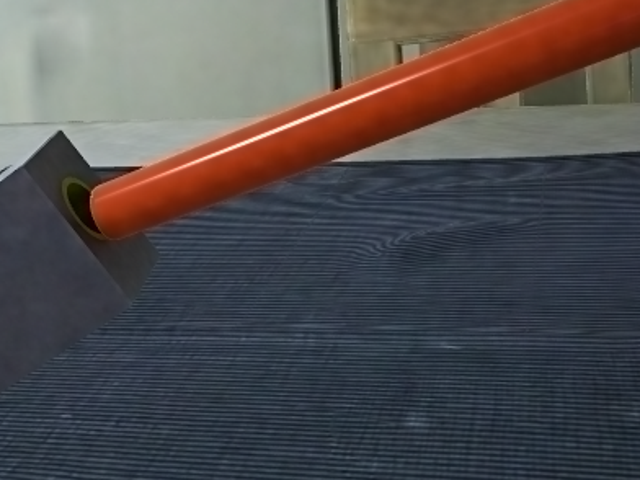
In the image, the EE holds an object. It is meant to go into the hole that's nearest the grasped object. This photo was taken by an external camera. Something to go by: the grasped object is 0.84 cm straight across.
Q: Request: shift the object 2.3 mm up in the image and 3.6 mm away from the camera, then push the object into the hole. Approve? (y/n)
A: No. Tilt the object's back end 12° up in the image and 6° away from the camera, pivoting on its leading end. Then make that move, and guide it straight in.

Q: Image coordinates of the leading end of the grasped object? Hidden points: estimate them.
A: (106, 213)

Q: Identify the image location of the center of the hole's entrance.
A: (87, 208)

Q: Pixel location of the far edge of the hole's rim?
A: (97, 201)

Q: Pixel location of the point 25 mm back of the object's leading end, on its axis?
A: (256, 155)

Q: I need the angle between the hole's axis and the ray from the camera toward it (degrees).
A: 65°

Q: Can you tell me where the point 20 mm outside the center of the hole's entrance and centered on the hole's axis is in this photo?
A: (190, 133)

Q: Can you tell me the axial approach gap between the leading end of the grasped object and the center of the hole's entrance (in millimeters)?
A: 3.6 mm

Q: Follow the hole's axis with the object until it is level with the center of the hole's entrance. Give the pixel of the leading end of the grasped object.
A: (87, 226)

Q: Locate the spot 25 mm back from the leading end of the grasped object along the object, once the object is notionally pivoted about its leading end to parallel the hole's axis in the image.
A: (242, 116)
